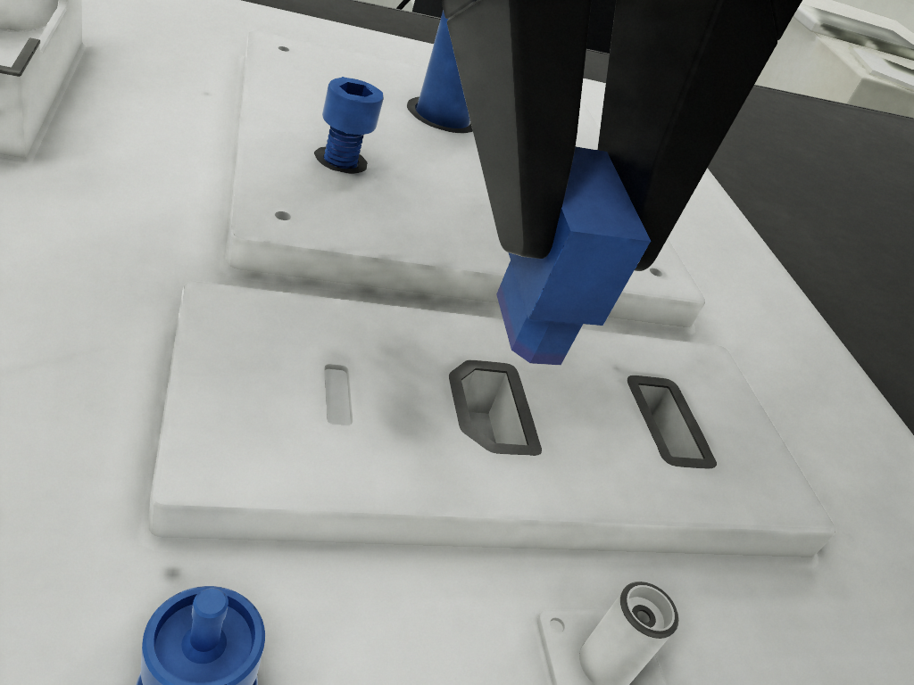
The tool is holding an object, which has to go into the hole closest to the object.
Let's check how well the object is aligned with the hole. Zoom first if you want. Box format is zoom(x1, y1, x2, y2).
zoom(250, 0, 740, 490)
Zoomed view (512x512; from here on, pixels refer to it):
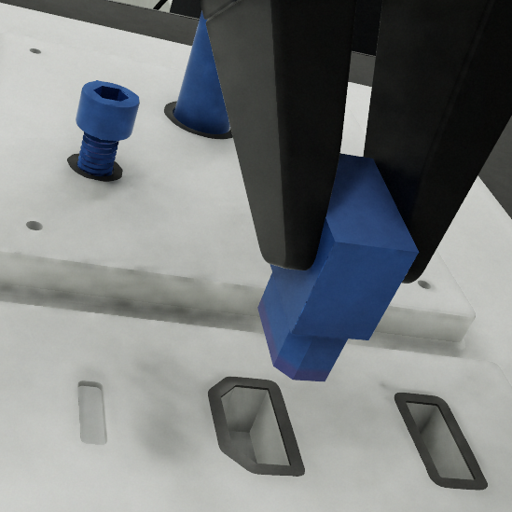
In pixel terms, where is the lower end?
(288, 338)
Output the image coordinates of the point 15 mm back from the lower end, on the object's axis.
(322, 265)
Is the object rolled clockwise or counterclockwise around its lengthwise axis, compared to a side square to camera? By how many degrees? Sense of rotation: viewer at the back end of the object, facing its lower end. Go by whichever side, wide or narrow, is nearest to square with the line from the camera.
29° counterclockwise
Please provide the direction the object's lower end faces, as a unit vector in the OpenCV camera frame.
[-0.27, 0.68, 0.68]
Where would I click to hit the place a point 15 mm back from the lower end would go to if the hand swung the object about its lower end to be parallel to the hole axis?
(322, 260)
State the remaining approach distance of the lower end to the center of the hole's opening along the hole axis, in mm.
19.3 mm
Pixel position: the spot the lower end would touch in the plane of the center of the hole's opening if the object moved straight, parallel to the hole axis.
(251, 423)
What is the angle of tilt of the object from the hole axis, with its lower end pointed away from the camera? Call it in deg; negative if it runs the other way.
5
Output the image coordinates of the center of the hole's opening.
(253, 423)
